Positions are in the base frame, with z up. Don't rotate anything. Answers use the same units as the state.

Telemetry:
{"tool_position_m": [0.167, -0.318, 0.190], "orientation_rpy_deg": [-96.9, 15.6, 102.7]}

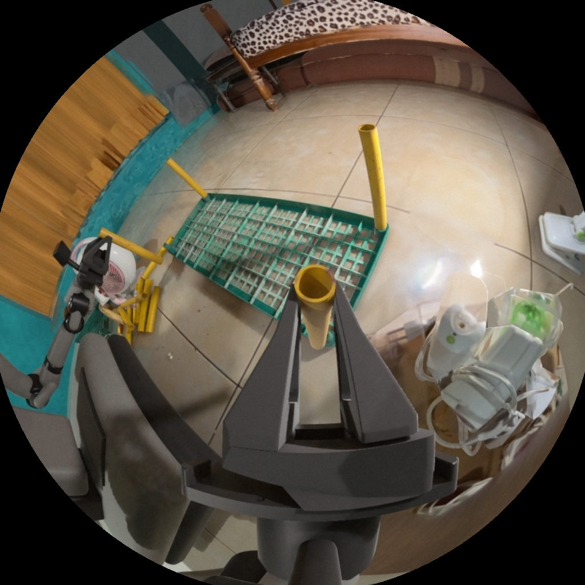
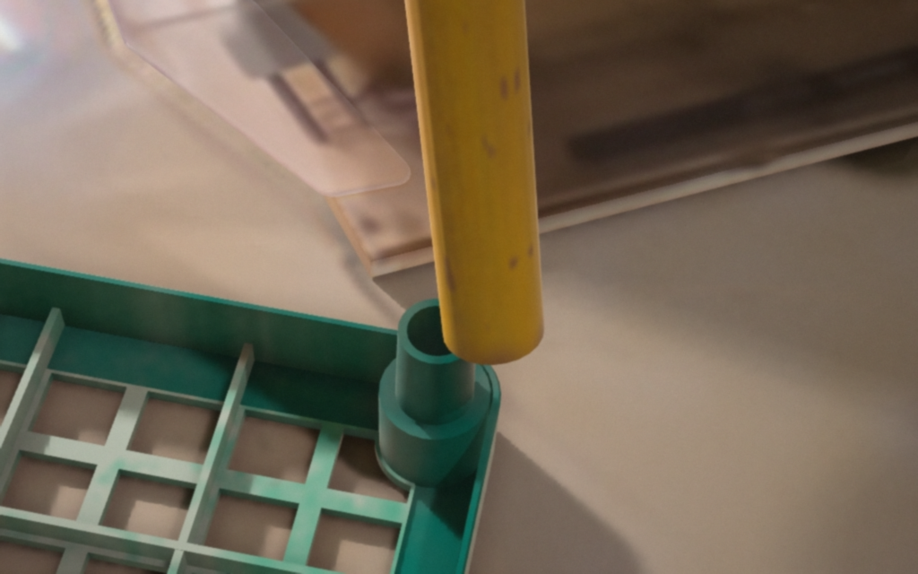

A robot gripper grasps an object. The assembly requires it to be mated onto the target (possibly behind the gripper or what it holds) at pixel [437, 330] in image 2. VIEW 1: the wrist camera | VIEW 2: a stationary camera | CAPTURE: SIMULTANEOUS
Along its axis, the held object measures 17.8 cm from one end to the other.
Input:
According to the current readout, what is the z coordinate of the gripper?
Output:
0.190 m
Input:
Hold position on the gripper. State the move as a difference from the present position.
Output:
[0.000, 0.000, 0.000]
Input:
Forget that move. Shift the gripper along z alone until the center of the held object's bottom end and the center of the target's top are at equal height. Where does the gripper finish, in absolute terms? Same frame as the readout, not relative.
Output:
[0.167, -0.318, 0.185]
